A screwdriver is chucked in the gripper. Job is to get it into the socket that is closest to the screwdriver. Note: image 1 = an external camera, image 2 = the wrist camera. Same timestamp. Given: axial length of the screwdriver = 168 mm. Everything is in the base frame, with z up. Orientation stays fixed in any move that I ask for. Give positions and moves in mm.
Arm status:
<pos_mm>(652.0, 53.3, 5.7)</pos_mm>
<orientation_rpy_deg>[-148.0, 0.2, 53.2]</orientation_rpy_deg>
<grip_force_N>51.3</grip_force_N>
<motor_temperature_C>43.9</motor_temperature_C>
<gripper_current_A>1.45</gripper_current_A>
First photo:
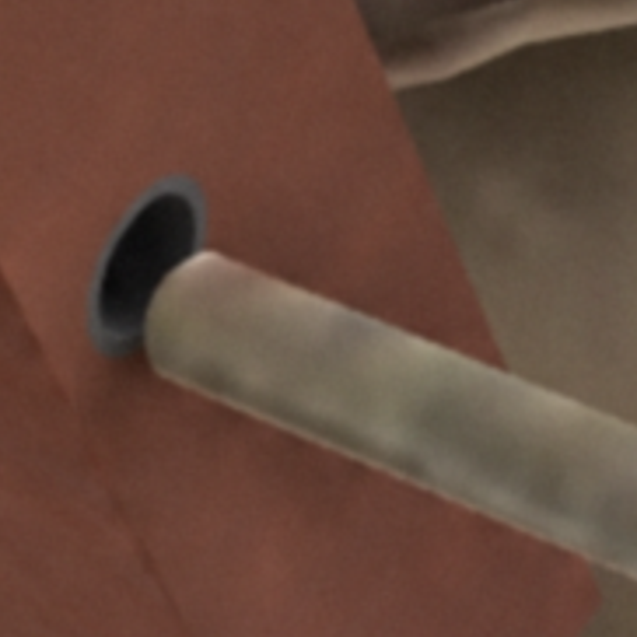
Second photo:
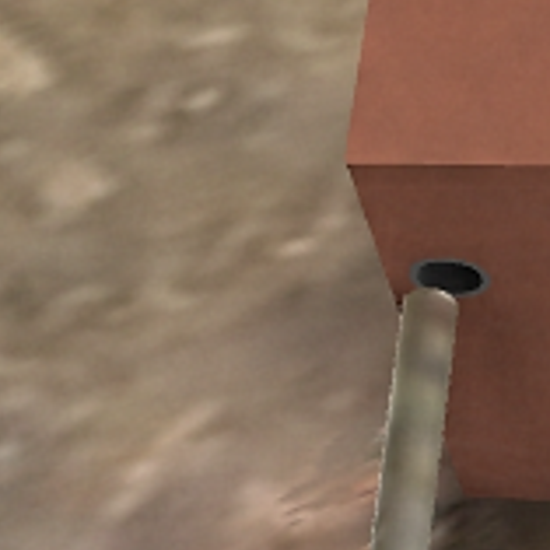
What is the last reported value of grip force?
51.3 N
